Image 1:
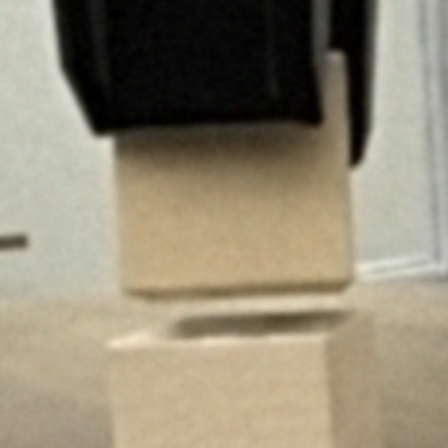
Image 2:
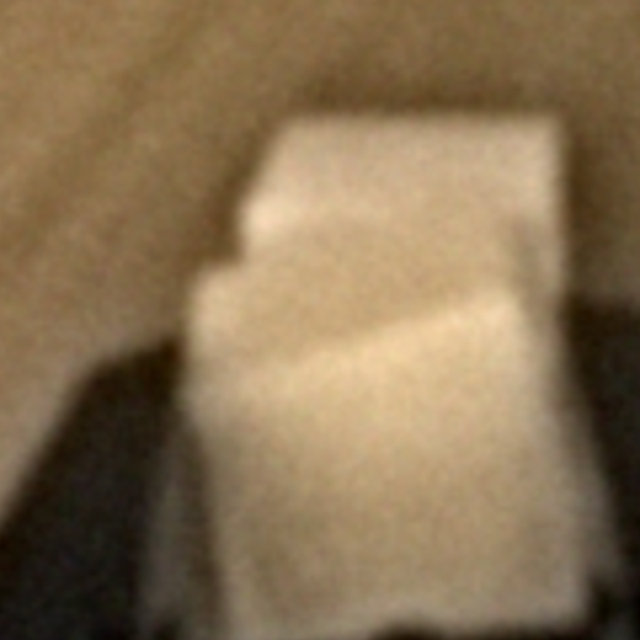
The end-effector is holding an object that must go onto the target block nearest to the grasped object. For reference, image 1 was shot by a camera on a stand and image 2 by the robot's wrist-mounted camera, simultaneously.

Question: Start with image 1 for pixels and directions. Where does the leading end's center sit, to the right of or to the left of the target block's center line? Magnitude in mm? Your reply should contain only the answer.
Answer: 0 mm
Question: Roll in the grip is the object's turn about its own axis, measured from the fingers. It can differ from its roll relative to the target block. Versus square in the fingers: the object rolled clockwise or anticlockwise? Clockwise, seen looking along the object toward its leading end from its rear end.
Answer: anticlockwise
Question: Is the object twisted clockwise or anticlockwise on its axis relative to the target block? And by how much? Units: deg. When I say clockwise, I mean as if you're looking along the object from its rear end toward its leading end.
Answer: anticlockwise, 15.9 deg
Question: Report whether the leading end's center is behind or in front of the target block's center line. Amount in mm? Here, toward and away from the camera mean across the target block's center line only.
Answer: 0 mm
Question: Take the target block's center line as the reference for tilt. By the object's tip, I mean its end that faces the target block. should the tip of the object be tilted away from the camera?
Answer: yes
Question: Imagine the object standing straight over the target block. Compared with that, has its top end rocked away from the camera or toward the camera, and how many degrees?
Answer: Away from the camera, 7.4 degrees.
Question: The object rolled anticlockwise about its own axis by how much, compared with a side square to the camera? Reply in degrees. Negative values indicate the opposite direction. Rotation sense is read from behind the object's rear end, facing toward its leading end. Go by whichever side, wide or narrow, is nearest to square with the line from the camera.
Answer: -2.6
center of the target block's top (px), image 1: [249, 323]
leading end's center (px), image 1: [243, 294]
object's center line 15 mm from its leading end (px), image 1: [238, 180]
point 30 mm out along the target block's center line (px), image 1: [230, 93]
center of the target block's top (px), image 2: [399, 350]
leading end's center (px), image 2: [392, 364]
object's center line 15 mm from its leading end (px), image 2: [397, 431]
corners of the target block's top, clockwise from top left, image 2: [242, 209], [547, 210], [549, 486], [260, 482]
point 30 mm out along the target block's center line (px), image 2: [362, 494]
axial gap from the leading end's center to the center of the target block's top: 4 mm
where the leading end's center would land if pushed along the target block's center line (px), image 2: [396, 347]
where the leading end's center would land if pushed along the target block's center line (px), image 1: [246, 324]
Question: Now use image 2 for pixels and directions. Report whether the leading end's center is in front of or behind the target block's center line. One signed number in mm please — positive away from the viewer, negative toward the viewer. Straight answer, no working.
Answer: 0
